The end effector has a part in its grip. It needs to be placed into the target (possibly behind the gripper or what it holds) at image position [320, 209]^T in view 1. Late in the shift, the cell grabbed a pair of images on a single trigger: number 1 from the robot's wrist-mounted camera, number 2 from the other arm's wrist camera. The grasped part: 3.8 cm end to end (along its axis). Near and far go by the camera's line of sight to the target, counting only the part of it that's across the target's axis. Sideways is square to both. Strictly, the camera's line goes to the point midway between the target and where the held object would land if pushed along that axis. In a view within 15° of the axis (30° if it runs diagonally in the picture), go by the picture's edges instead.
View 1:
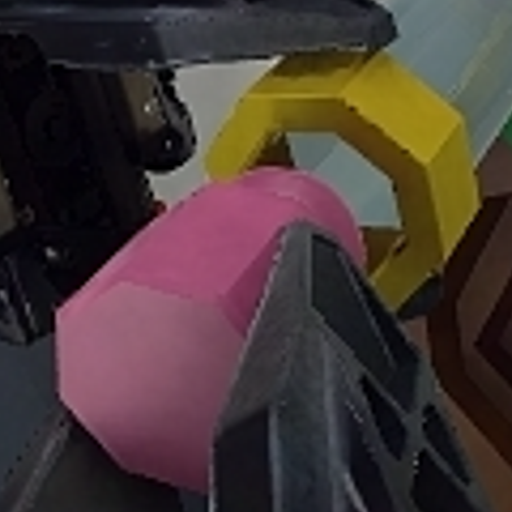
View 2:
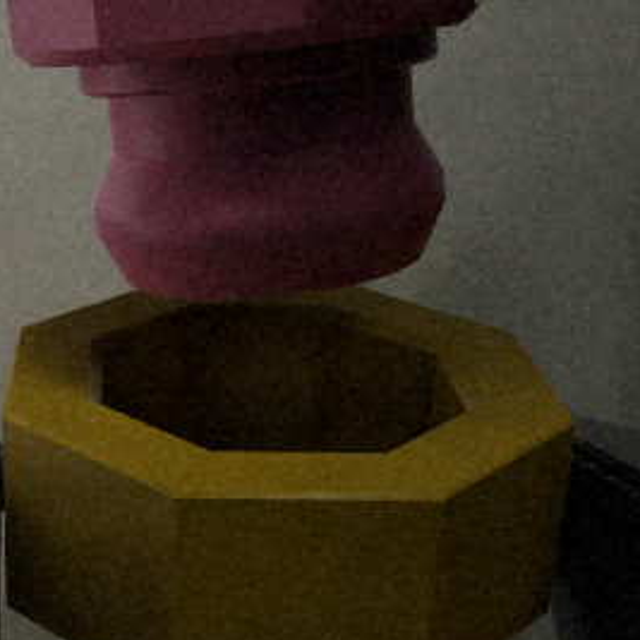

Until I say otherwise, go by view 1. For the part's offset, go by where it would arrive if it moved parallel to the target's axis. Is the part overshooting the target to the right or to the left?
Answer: left

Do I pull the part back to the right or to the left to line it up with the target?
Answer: right

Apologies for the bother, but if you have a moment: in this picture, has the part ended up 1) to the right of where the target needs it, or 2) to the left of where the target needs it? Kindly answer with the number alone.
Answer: 2

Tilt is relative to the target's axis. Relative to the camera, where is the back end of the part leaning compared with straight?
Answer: Toward the camera

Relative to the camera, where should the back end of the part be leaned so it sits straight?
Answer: Away from the camera

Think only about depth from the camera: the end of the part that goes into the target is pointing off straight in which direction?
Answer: Away from the camera
